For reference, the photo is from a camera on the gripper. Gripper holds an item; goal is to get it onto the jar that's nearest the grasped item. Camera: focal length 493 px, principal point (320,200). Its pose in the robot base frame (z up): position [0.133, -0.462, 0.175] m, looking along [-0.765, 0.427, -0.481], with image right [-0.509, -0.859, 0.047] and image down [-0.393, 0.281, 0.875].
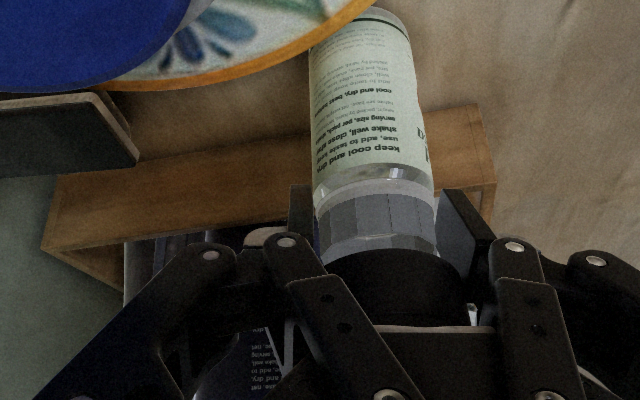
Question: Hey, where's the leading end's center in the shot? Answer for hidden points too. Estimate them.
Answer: (381,293)
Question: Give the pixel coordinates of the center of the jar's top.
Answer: (379,256)
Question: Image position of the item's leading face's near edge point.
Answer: (376,248)
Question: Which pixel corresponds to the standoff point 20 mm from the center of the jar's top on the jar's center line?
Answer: (385,310)
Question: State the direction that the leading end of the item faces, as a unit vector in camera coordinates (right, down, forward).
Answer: [-0.02, -0.76, 0.65]
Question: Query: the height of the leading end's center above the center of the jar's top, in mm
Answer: 20 mm
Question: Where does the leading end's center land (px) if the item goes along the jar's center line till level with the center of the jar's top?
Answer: (374,233)
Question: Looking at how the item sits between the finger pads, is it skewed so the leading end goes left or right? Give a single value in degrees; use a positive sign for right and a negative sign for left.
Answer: 0.0
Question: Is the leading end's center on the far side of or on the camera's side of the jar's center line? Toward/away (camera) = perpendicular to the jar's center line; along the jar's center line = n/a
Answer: Camera's side
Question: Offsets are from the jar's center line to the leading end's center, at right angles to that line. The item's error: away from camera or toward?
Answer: Toward the camera.
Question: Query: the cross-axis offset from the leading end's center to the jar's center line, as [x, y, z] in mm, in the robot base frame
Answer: [-19.1, 7.0, 0.0]
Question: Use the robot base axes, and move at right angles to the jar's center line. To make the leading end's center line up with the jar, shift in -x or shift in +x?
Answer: -x
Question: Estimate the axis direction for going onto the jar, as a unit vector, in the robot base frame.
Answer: [0.00, 0.00, -1.00]
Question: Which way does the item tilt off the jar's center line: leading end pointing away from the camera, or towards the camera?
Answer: Away
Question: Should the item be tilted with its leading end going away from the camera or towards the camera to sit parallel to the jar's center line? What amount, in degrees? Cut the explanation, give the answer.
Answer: Towards, 11.8°
